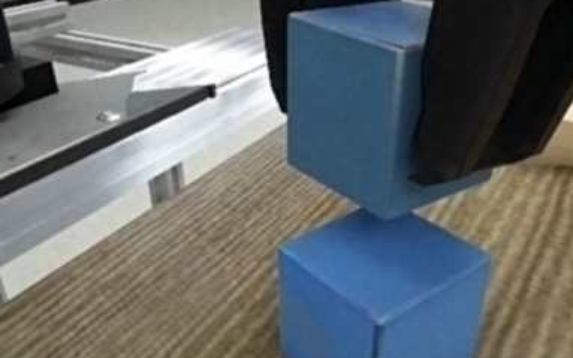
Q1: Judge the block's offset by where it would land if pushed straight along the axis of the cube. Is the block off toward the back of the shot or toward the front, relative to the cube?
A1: Toward the back

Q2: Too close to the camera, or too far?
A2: Too far.
